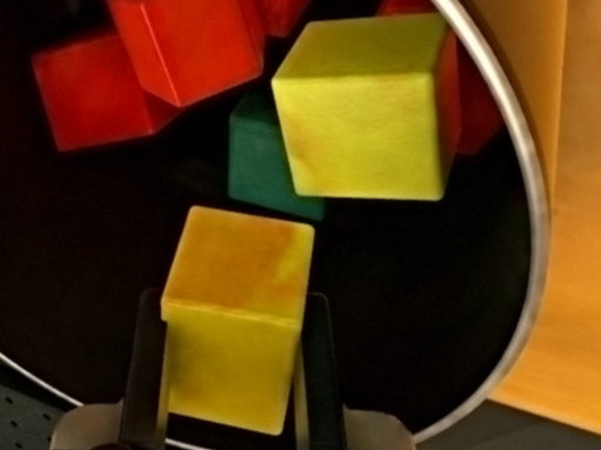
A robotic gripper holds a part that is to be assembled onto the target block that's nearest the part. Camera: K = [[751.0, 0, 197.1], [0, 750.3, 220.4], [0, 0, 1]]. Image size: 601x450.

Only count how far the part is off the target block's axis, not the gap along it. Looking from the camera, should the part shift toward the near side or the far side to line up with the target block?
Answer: Far side

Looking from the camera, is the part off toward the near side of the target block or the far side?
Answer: Near side

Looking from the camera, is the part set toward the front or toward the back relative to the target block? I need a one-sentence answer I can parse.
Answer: It is set toward the front.

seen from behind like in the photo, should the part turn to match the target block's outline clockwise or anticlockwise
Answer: anticlockwise

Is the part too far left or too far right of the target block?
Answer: right

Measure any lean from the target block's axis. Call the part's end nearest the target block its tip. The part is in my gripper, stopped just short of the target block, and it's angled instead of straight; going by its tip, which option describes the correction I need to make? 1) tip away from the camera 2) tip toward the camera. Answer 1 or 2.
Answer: 2

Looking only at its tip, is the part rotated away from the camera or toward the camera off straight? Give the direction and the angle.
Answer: Away from the camera, 3°

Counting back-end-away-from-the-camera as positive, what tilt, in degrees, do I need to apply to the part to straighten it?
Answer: 3 degrees

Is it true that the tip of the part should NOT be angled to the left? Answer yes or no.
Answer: yes

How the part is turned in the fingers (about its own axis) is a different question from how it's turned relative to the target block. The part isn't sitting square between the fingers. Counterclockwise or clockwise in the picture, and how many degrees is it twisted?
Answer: Clockwise, 2°
